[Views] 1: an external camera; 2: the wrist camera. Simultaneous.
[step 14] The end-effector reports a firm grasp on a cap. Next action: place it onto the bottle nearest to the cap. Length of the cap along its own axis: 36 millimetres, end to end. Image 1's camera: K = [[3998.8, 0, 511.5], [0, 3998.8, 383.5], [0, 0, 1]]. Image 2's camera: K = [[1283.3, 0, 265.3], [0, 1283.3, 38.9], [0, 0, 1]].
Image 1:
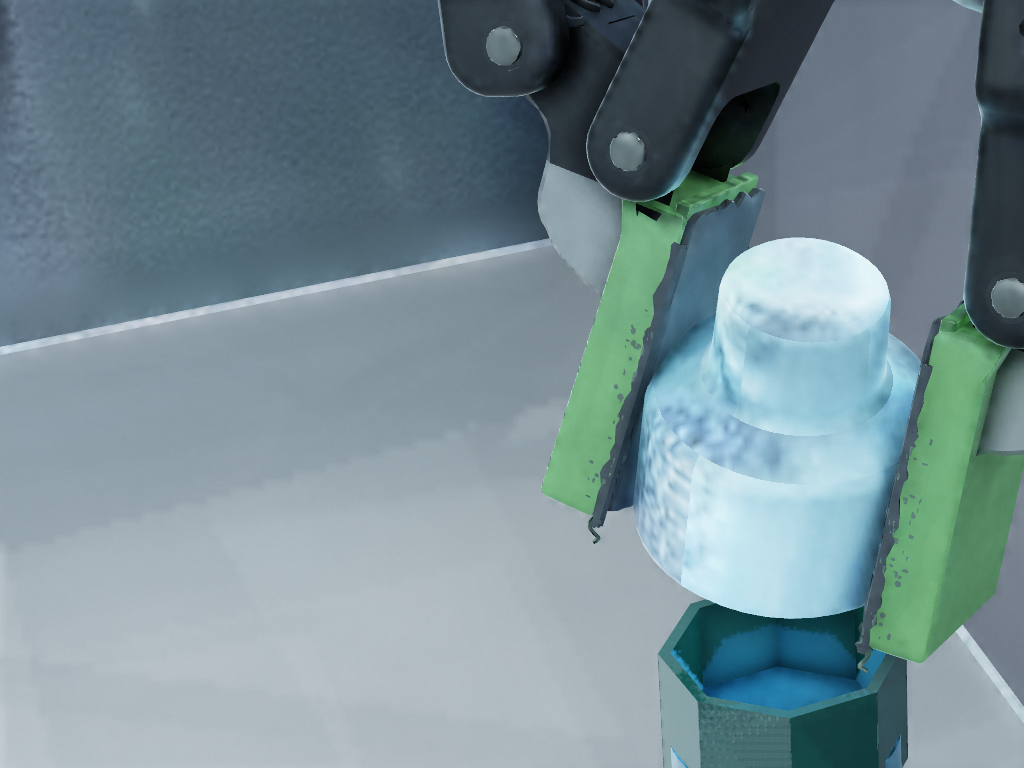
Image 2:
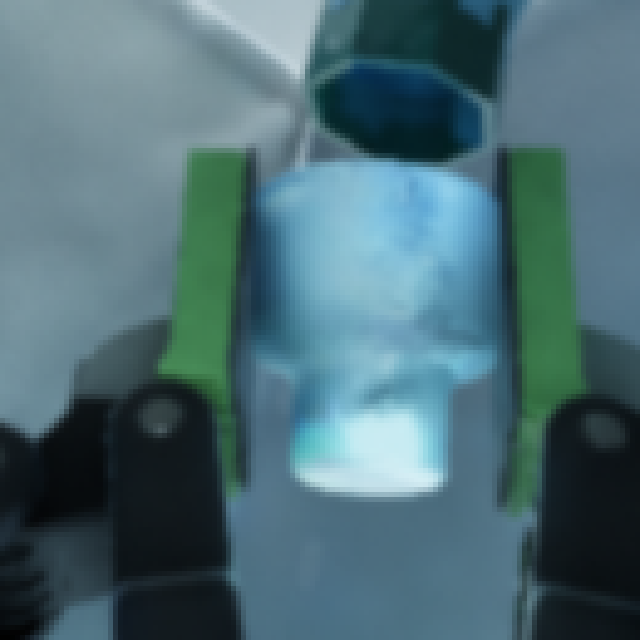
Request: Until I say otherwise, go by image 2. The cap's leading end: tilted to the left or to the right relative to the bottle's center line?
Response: left
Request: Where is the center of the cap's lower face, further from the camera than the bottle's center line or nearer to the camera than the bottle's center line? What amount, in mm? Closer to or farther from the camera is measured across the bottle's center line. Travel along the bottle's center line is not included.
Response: nearer, 1.6 mm
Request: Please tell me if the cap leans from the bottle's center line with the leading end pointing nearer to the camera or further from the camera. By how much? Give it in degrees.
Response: nearer, 5°
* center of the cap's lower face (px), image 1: [780, 523]
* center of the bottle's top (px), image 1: [781, 647]
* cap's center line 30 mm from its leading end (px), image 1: [802, 324]
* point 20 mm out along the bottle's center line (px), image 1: [776, 504]
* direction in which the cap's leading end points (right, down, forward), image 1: [-0.04, 0.77, 0.64]
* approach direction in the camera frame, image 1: [0.06, 0.86, 0.50]
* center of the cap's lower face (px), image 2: [375, 209]
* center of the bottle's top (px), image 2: [398, 116]
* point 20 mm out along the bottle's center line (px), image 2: [372, 239]
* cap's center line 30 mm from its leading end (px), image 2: [369, 433]
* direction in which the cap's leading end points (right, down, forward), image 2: [0.06, -0.87, 0.50]
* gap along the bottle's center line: 16.3 mm
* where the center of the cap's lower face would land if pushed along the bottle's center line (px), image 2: [396, 110]
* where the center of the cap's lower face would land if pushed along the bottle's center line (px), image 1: [784, 639]
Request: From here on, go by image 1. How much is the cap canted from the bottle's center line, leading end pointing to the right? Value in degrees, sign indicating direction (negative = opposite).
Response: -6
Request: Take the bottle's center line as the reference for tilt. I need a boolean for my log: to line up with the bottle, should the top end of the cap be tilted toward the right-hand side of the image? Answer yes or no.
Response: no
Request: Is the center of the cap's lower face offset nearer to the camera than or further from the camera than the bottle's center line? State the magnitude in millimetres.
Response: further, 1.6 mm
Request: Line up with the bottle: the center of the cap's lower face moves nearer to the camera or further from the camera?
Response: nearer
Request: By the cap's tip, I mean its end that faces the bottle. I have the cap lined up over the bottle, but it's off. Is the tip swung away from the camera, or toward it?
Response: Away from the camera.
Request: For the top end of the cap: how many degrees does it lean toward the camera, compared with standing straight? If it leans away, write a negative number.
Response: +10°
